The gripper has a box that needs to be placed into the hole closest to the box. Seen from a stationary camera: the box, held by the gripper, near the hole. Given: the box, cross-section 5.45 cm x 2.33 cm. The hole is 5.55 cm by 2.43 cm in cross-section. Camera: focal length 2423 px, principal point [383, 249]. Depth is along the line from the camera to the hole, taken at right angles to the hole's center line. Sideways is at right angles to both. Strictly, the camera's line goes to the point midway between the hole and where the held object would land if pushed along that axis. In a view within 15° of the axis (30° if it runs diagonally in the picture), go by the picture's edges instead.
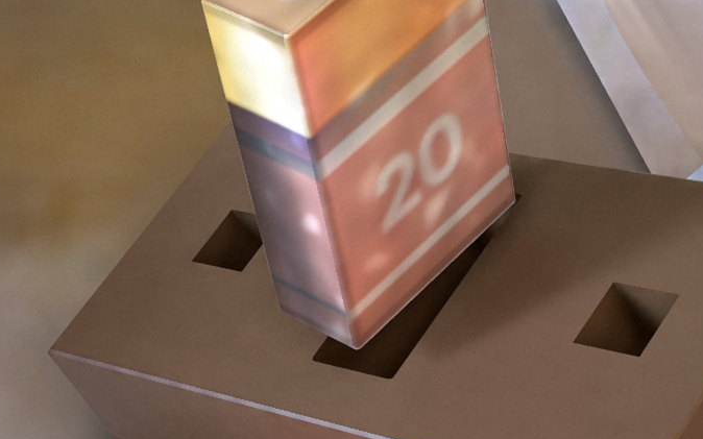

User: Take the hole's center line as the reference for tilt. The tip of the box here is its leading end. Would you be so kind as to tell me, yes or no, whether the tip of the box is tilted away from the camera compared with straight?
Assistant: Yes

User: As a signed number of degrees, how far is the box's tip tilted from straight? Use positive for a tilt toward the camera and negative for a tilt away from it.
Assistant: -7°

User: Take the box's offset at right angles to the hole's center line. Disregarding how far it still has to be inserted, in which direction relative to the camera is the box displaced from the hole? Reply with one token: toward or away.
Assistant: toward

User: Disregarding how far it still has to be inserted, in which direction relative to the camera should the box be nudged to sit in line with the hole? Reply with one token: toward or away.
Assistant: away

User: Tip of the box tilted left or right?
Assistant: Left

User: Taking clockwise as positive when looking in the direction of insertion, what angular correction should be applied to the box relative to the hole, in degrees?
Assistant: -5°

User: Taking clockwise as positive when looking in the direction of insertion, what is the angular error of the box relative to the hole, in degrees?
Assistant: 5°
